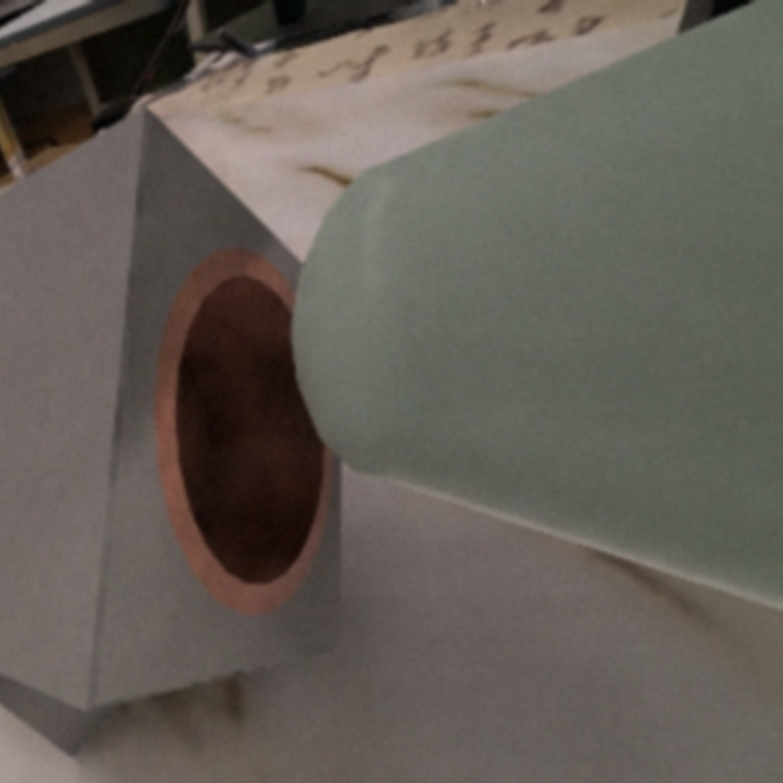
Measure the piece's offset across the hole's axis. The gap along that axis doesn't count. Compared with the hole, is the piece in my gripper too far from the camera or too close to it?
It's too close to the camera.
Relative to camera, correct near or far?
Far
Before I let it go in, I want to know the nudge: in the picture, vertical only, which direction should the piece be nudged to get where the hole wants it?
Down
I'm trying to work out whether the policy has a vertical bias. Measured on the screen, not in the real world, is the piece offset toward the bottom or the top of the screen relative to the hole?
Top
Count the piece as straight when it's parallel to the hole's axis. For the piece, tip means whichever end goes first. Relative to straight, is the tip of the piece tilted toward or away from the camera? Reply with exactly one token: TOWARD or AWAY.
TOWARD
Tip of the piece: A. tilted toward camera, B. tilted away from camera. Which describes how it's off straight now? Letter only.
A
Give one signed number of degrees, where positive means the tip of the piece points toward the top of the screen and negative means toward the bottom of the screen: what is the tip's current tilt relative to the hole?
7
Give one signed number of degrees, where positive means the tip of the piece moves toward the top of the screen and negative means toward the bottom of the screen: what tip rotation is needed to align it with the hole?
-7
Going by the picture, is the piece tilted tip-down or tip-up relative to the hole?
tip-up
